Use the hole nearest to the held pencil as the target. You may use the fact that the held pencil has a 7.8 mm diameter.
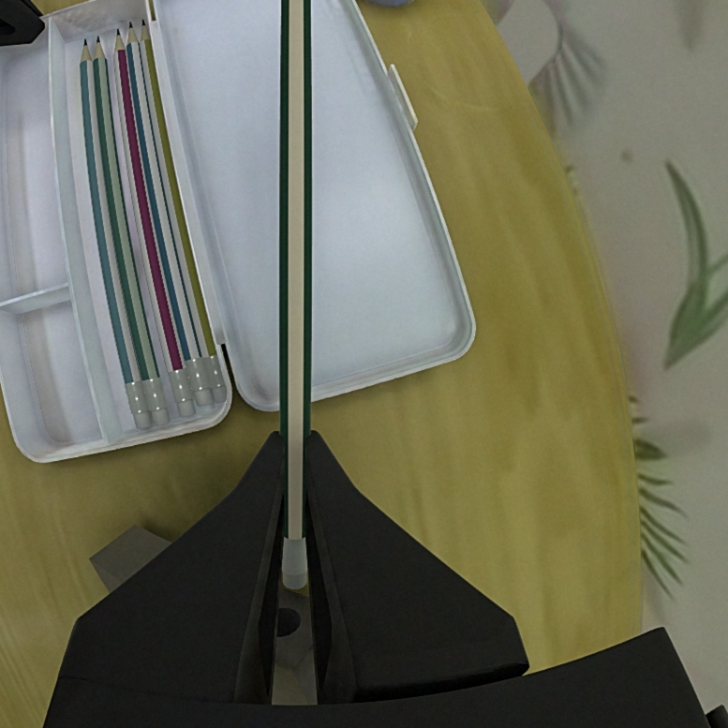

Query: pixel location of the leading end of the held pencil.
(294, 583)
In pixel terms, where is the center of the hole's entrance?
(281, 622)
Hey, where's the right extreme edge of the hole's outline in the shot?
(300, 616)
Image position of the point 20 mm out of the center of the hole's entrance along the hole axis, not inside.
(262, 574)
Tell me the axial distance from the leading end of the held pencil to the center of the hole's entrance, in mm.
2
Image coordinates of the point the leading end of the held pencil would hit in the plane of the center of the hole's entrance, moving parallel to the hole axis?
(295, 587)
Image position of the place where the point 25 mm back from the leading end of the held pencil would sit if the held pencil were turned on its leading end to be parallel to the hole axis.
(274, 520)
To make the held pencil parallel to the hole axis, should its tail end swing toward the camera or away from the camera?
Toward
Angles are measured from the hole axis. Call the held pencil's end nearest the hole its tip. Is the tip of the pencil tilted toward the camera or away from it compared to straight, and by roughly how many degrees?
Toward the camera, 4°
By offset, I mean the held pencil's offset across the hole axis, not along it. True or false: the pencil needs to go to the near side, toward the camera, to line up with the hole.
True
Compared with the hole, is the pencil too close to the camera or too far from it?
Too far
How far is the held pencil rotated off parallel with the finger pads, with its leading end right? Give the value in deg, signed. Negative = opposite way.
0
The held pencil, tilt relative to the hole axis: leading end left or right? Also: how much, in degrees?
14° left
